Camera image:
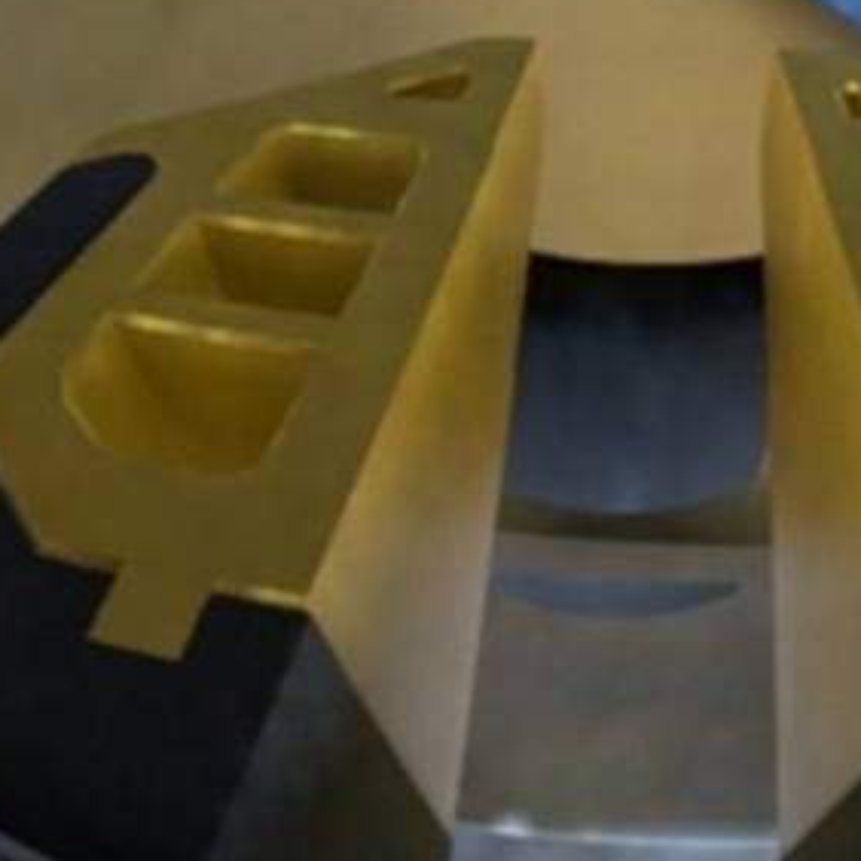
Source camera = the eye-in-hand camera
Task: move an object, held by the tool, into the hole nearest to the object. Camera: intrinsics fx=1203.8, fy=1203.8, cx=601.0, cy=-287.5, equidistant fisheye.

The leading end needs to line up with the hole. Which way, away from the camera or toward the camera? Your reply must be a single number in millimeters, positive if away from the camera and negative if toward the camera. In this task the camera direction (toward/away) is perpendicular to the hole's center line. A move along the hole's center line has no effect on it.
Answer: -2.1
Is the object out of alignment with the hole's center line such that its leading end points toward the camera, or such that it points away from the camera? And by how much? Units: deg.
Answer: Away, 16 degrees
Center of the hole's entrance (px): (599, 596)
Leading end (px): (603, 489)
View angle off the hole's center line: 30 degrees
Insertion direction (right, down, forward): [-0.03, 0.95, 0.30]
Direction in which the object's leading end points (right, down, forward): [-0.02, 0.83, 0.55]
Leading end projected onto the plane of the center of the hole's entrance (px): (598, 584)
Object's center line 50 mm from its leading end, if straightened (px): (618, 189)
